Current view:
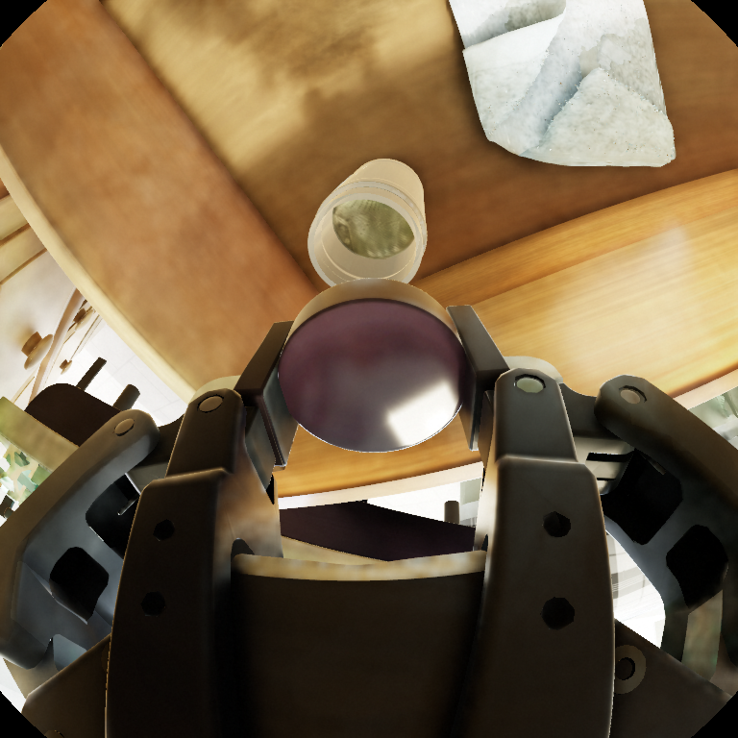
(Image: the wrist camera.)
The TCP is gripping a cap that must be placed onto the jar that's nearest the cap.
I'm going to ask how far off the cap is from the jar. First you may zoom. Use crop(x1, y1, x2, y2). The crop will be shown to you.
crop(130, 100, 520, 490)
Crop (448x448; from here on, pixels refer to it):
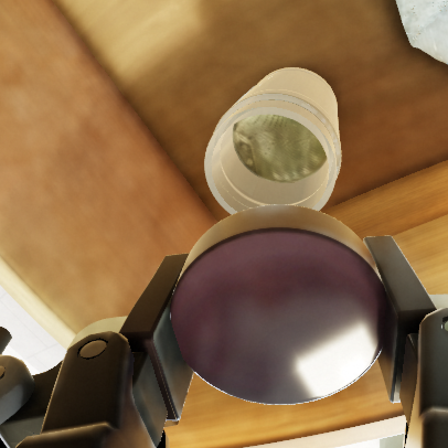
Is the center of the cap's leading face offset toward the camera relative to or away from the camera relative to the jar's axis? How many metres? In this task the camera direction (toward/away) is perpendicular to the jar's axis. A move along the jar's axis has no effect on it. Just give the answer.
Away, 0.0115 m
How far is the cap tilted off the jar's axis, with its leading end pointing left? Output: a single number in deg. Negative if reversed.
4
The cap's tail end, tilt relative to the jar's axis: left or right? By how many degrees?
Right, 4 degrees
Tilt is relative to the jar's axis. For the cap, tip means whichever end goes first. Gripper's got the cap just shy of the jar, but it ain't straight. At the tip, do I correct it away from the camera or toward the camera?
Toward
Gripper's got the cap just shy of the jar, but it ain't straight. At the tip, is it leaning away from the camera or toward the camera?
Away
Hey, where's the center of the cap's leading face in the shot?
(279, 298)
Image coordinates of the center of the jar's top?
(269, 171)
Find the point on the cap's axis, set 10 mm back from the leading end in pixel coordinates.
(279, 327)
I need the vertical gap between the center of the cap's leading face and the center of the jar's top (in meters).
0.0400 m
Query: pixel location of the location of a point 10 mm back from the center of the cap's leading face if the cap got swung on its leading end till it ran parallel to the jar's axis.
(274, 331)
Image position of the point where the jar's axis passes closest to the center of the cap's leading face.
(243, 246)
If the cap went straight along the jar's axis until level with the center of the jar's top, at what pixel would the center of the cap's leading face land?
(293, 212)
